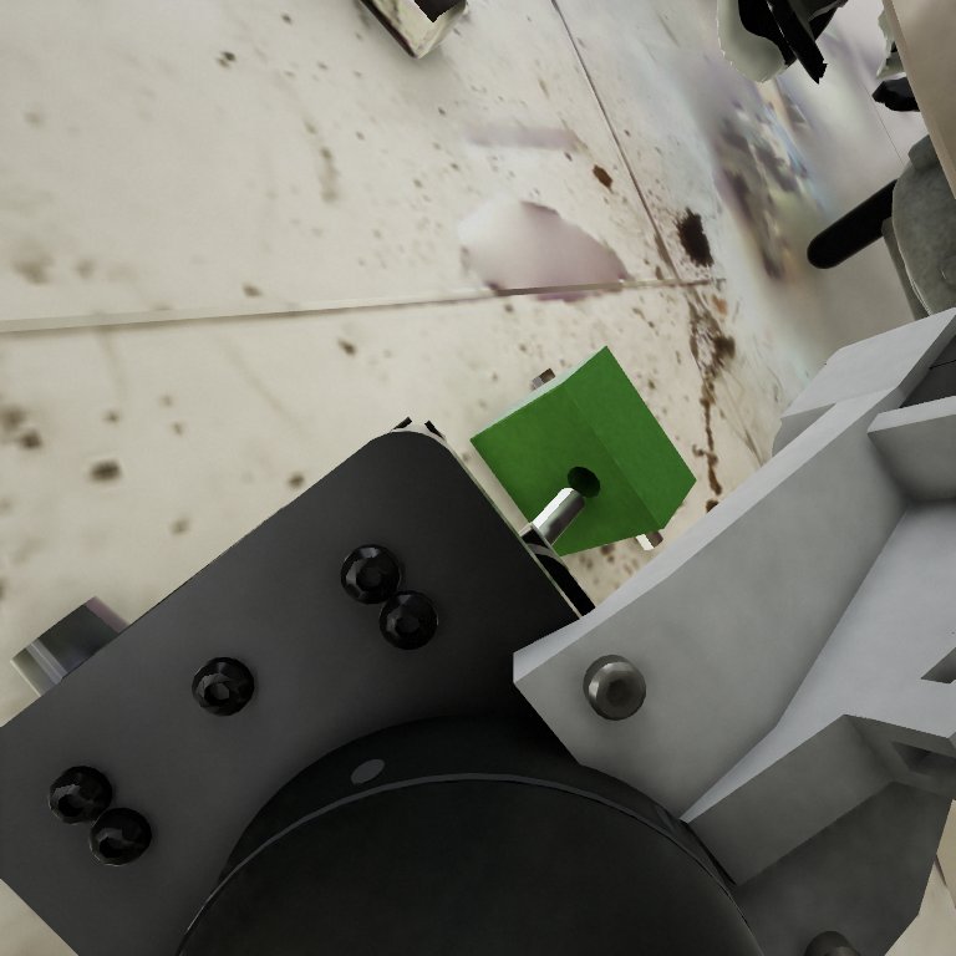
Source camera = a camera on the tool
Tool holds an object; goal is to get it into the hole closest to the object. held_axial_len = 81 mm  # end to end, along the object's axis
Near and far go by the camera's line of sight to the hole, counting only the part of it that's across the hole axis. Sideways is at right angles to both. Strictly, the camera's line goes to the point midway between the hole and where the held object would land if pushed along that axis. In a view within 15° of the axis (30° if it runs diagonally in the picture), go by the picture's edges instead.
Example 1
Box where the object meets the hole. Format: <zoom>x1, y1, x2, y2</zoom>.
<zoom>520, 420, 650, 550</zoom>
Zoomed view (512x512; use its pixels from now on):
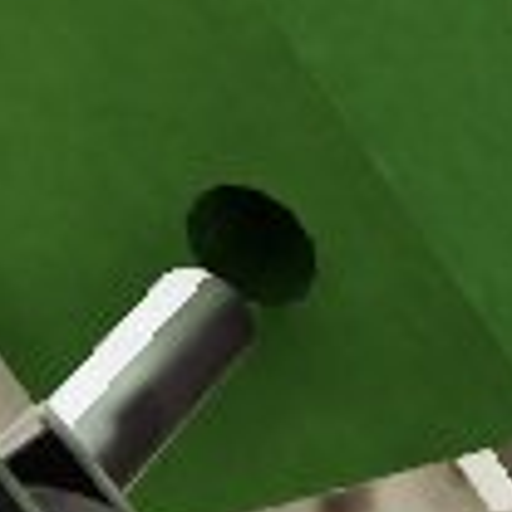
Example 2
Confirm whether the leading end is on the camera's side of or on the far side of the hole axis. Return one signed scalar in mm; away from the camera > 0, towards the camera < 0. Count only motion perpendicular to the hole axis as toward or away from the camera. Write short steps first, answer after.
Leading end at (207, 312), hole at (250, 246)
Gap along the axis ≈ 1.5 mm
Pushed straight in, it lands at (216, 303)
Its miss has a component of 65.3 px away from the camera
Scale that way ≈ 8.5 px/mm
Offset = 65.3 / 8.5 = 7.7 mm
Final answer: +7.7
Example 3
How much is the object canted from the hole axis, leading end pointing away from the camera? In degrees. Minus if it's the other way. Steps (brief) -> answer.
Leading end at (207, 312)
10 mm back along its center line: (143, 384)
If it were straight, that would be at (146, 380)
The difference has a component of 5.2 px away from the camera
At about 8.11 px/mm, that's 5.2 / 8.11 = 0.6 mm
Its tail end leans asin(0.6 / 10) = 3° that way, so its leading end points towards the camera
Final answer: -3
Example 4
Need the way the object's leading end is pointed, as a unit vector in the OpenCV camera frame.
[0.60, -0.56, 0.57]
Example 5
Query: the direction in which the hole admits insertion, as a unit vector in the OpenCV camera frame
[0.59, -0.53, 0.62]
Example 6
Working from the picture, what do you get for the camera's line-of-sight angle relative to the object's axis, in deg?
51
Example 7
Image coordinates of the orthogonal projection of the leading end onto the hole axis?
(241, 256)
